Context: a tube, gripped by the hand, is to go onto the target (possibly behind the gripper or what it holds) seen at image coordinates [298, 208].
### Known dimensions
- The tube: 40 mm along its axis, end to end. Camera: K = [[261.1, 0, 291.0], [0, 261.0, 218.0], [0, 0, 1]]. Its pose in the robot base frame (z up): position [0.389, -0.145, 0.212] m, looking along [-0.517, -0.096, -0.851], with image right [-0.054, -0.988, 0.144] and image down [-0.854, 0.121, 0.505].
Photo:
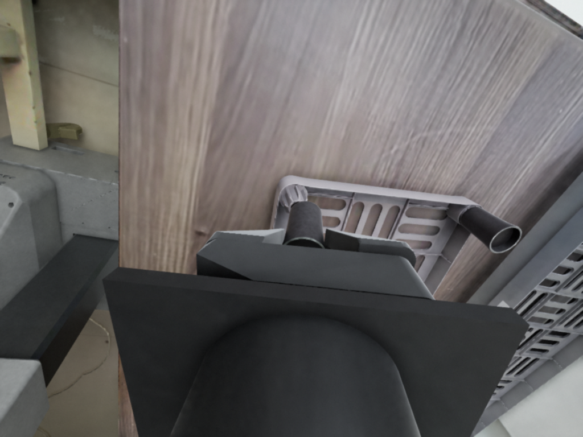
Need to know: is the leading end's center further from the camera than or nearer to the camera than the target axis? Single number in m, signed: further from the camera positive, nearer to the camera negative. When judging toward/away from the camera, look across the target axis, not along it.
-0.0009
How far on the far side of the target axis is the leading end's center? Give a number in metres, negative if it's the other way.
-0.0009
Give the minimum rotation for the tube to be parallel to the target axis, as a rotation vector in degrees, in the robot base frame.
[13, 8, 0]
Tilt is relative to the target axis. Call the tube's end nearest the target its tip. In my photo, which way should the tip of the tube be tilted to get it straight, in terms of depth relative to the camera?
Away from the camera
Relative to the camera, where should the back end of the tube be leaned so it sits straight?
Toward the camera
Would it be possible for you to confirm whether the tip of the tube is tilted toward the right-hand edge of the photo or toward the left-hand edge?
It is tilted toward the right-hand edge.
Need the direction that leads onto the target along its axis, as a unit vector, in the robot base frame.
[0.00, 0.00, -1.00]
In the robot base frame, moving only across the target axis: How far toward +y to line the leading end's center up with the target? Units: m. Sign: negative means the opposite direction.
+0.0038
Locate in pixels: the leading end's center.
[305, 213]
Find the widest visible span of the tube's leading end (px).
32 px
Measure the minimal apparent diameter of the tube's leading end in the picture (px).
25 px
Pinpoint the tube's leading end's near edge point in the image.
[300, 200]
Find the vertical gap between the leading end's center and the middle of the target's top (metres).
0.0109 m
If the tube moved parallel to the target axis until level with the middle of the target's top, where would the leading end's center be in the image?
[302, 205]
